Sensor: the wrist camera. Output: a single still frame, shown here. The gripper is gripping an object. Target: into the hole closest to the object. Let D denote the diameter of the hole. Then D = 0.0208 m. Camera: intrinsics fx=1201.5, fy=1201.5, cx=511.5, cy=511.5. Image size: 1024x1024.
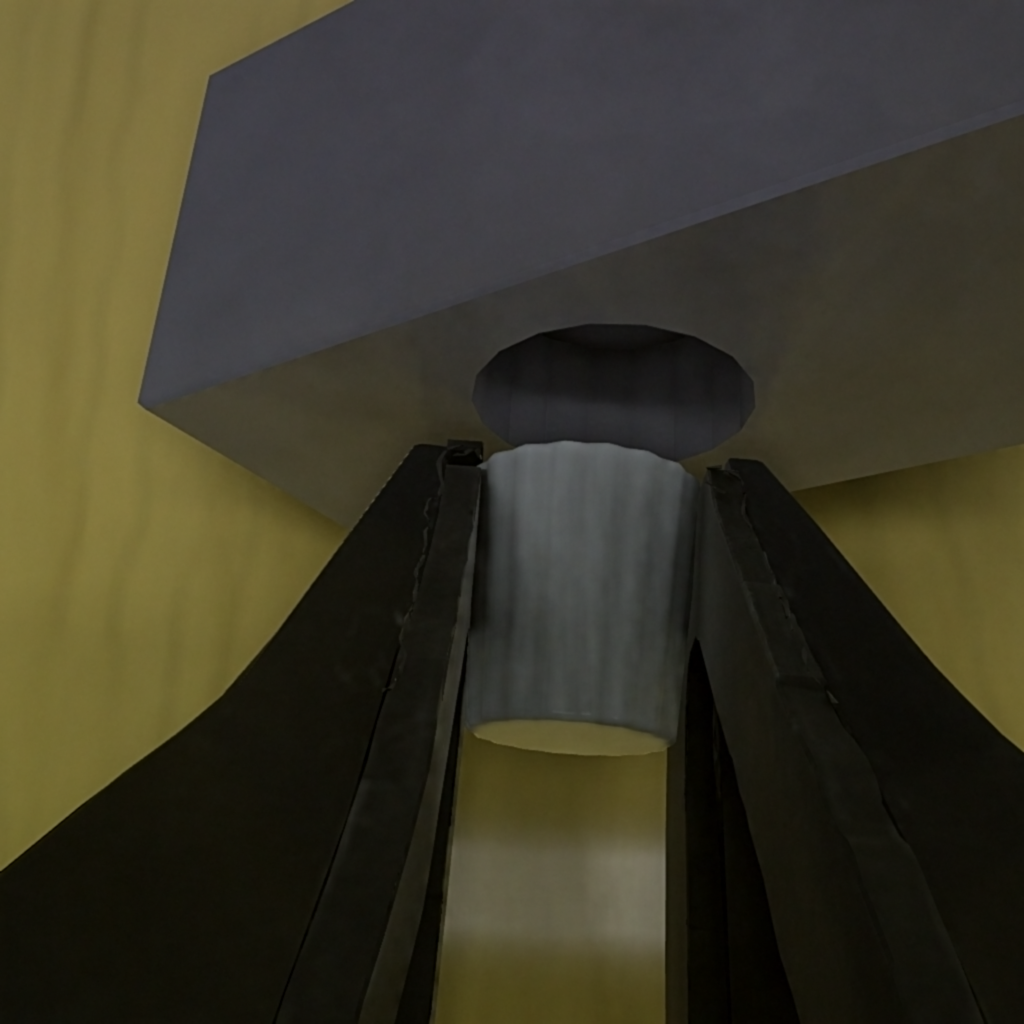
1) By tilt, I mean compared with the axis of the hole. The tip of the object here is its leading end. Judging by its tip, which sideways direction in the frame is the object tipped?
Right
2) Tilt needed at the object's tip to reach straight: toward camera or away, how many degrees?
Away, 5°
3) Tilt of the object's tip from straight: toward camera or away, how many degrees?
Toward, 5°
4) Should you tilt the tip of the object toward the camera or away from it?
away
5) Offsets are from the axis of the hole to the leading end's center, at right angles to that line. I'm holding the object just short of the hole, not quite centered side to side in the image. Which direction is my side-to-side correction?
Rightward.
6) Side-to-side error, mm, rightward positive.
-1.8 mm
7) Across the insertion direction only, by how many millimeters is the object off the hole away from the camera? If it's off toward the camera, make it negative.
+4.3 mm
